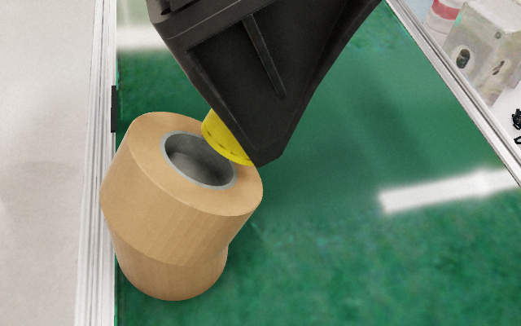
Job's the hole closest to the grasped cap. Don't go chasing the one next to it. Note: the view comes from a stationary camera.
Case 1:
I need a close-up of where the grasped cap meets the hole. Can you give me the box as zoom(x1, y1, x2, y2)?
zoom(140, 60, 320, 240)
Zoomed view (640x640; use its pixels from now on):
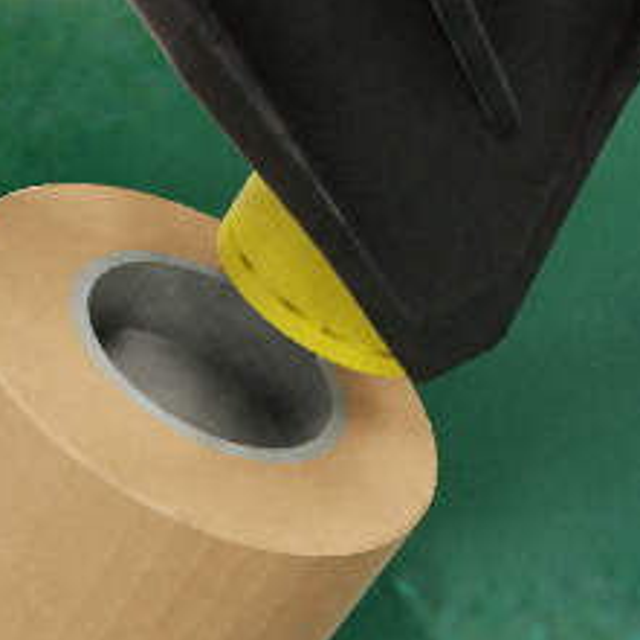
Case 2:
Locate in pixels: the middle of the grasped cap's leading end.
(327, 292)
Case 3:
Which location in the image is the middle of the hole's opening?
(213, 351)
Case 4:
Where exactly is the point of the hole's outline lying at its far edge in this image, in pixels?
(251, 297)
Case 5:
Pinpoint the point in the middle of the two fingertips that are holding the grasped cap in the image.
(423, 273)
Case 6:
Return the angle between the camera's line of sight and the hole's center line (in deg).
58.6
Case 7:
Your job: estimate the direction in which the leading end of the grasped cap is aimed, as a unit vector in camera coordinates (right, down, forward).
[-0.52, 0.73, 0.44]
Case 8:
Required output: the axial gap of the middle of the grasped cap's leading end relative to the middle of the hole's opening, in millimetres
11.1
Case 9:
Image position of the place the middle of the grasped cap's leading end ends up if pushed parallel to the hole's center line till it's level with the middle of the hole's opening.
(285, 355)
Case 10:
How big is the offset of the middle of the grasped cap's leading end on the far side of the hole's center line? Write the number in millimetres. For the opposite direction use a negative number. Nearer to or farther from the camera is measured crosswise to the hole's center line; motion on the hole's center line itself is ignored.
+8.7
